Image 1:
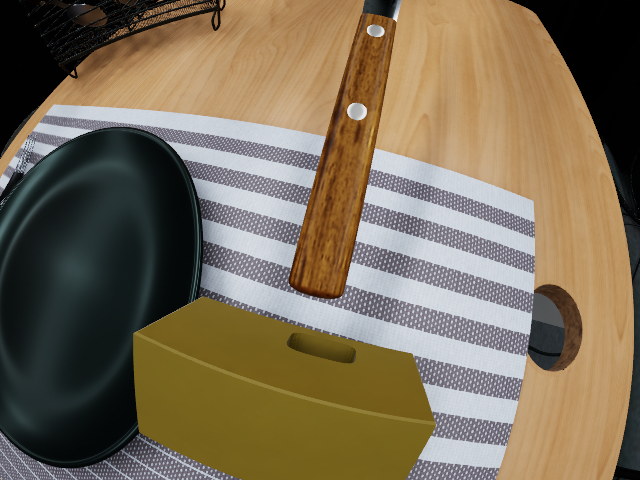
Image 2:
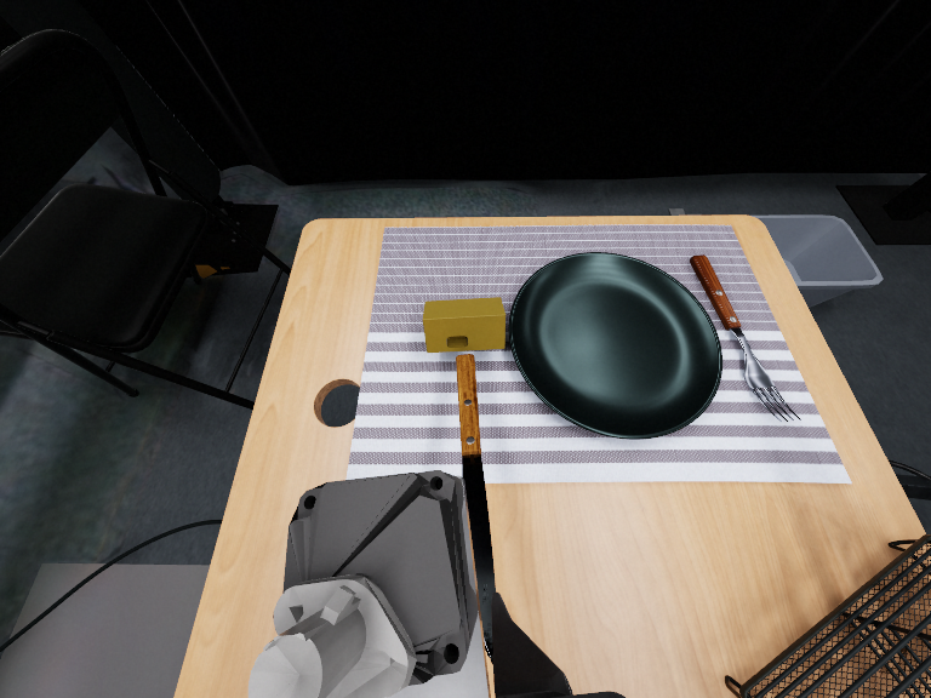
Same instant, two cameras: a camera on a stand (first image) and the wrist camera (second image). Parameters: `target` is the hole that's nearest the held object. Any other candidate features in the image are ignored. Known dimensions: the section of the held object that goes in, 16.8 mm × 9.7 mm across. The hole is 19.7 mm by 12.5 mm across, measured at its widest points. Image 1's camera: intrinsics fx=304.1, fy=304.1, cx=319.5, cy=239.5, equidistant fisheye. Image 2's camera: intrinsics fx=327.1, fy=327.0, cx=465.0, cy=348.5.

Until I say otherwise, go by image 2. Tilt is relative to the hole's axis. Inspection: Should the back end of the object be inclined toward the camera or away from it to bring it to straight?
The back end should be inclined 7° toward the camera.
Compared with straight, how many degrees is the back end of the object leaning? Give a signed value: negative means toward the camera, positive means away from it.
+7°
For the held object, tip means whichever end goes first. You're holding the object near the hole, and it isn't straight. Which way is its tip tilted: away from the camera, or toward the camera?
toward
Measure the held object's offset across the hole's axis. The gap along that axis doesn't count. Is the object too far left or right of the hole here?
right
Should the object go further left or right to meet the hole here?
left
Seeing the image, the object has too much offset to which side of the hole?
The right
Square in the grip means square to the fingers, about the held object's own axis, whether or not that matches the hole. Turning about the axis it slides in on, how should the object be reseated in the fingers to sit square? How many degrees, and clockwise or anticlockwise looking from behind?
5 degrees anticlockwise
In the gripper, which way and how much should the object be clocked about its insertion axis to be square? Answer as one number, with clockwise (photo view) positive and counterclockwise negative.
-5°
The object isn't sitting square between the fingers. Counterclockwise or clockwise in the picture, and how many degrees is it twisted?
Clockwise, 5°
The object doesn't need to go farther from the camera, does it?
No, it doesn't.
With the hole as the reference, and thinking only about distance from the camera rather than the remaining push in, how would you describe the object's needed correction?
Closer to the camera
